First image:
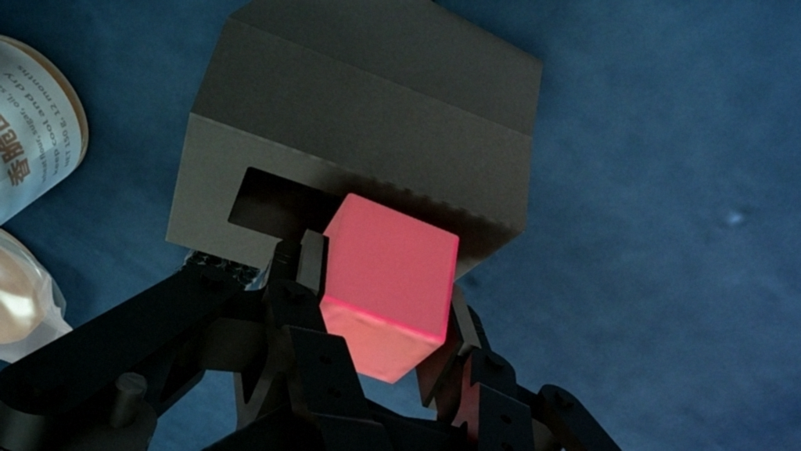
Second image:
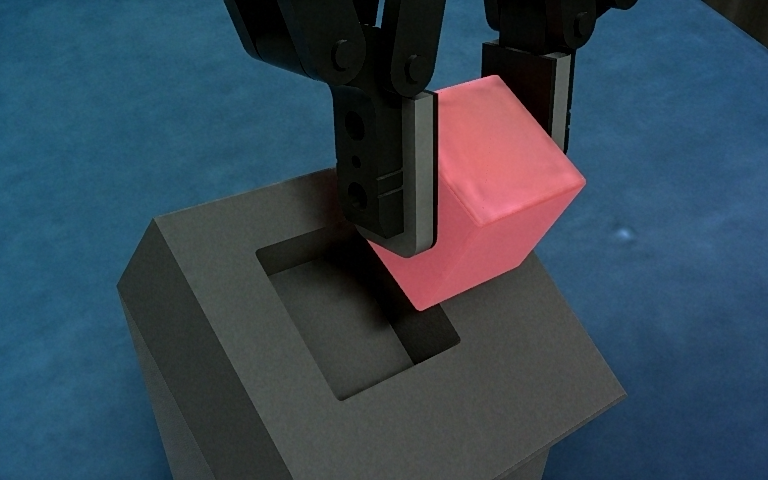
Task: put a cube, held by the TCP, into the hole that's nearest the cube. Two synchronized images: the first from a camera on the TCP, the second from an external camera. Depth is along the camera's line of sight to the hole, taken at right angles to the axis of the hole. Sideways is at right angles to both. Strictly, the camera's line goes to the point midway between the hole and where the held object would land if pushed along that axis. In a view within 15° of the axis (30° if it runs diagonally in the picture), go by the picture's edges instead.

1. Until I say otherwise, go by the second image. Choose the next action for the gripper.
Tilt the cube's back end 8° right, pivoting on its leading end. Shift the cube 27 mm towards the camera. Then slide it straight in.
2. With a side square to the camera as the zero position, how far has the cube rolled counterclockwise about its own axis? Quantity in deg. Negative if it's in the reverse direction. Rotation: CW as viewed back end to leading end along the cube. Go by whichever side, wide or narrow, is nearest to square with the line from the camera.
-27
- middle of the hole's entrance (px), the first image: (299, 216)
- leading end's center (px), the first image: (383, 242)
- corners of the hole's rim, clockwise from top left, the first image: (248, 165), (380, 210), (340, 257), (226, 222)
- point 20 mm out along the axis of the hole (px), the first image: (283, 274)
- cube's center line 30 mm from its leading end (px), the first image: (364, 327)
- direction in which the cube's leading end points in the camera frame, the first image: [0.16, -0.79, 0.59]
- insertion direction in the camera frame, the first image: [0.15, -0.87, 0.47]
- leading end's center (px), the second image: (429, 234)
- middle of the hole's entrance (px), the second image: (361, 298)
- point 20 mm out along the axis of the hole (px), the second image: (401, 258)
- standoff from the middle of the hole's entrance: 4 mm
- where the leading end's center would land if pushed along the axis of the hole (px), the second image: (422, 241)
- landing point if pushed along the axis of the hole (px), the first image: (385, 232)
